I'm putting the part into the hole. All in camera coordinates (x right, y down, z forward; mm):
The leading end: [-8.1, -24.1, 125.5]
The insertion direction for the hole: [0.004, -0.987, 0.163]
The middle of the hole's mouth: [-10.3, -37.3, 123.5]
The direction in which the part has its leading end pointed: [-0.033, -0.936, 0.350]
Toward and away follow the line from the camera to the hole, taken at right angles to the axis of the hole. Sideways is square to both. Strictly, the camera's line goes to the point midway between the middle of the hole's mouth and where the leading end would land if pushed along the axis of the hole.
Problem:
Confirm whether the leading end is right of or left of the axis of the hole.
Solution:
Right
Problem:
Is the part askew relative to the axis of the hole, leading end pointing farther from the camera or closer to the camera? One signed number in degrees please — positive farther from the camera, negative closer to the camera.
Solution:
11.2
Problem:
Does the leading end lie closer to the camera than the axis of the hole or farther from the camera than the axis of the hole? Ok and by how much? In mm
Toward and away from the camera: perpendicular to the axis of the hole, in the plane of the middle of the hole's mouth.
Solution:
4 mm farther
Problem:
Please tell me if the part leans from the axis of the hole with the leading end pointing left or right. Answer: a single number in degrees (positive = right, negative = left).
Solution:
-1.2
